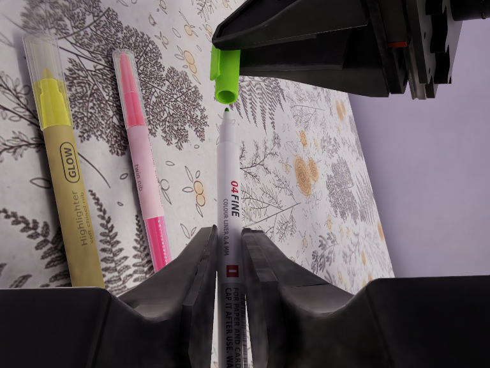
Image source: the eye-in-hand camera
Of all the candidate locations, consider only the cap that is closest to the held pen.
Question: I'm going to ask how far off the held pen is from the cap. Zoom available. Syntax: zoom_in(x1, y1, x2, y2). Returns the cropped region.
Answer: zoom_in(180, 70, 280, 170)
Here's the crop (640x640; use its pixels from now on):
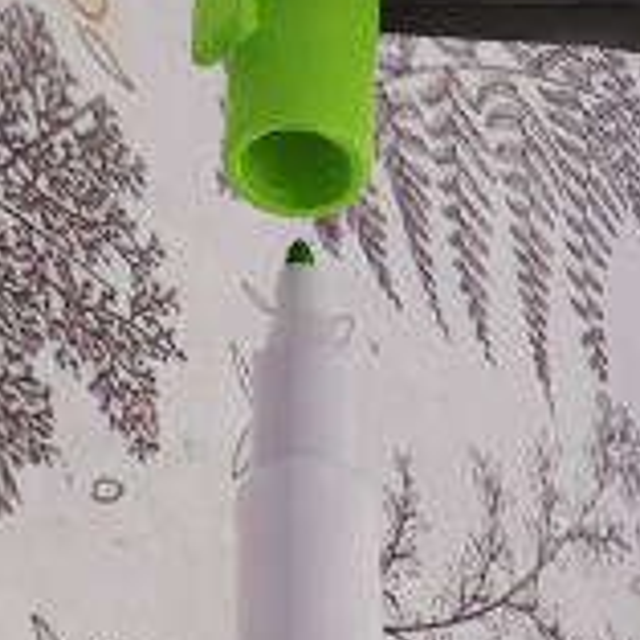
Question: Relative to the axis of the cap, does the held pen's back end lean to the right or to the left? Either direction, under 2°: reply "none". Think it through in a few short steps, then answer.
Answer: Leading end at [299, 240]
30 mm back along its center line: [307, 575]
If it were straight, that would be at [278, 577]
The difference has a component of 28.7 px to the right
At about 14.34 px/mm, that's 28.7 / 14.34 = 2.0 mm
Its back end leans asin(2.0 / 30) = 4° that way, so its leading end points to the left
Final answer: Right
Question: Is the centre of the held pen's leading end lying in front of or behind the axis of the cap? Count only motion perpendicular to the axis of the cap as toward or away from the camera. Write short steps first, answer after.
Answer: Leading end at [299, 240], cap at [295, 169]
Gap along the axis ≈ 3.1 mm
Pushed straight in, it lands at [301, 207]
Its miss has a component of 38.1 px away from the viewer
Scale that way ≈ 8.94 px/mm
Offset = 38.1 / 8.94 = 4.3 mm
Final answer: Behind
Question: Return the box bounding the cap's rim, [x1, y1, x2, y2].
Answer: [240, 130, 351, 206]
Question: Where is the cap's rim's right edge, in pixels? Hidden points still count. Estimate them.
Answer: [352, 173]
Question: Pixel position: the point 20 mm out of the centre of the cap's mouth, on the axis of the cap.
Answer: [281, 386]
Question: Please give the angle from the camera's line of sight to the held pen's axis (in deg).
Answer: 49°
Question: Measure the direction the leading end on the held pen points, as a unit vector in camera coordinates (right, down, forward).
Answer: [-0.04, -0.87, 0.49]
